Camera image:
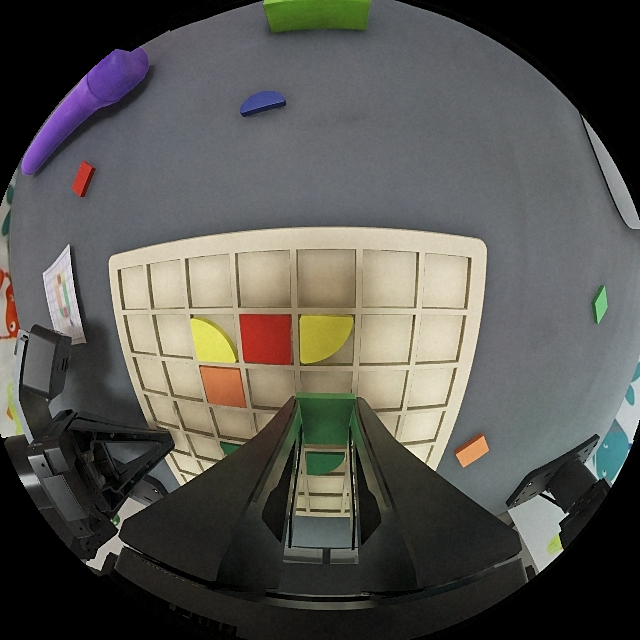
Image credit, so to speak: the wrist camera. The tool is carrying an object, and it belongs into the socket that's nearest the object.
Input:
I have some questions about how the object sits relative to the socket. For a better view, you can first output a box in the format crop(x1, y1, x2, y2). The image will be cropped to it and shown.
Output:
crop(260, 330, 370, 440)
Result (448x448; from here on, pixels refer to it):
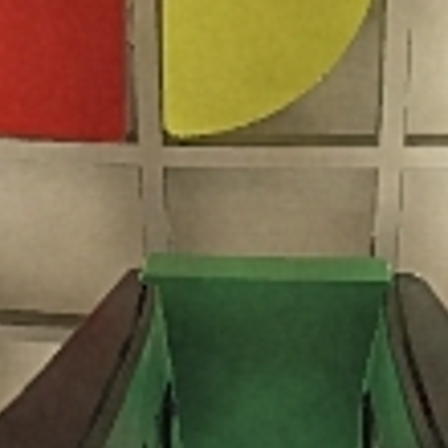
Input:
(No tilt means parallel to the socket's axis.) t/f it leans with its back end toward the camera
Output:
true
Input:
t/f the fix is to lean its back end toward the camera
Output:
false
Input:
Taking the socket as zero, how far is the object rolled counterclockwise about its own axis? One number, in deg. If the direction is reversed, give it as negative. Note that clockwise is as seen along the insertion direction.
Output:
-1
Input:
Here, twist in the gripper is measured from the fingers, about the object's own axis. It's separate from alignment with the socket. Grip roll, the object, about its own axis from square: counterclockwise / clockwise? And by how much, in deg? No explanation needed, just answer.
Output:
1° clockwise
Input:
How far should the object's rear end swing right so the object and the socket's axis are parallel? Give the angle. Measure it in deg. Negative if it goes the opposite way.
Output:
-1
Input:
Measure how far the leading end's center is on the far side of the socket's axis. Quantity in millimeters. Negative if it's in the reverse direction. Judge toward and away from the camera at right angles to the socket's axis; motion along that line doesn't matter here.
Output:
-2.4
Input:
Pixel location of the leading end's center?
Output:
(264, 354)
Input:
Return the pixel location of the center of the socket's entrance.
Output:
(270, 257)
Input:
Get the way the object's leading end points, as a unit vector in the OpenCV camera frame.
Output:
[0.04, -0.20, 0.98]
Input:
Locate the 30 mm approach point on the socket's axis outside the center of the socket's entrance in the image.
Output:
(262, 412)
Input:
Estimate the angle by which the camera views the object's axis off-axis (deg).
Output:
35
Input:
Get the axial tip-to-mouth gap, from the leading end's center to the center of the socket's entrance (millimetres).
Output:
23.0
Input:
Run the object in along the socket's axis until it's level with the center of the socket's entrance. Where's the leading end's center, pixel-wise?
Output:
(270, 242)
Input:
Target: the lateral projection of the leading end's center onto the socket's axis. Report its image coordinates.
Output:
(265, 370)
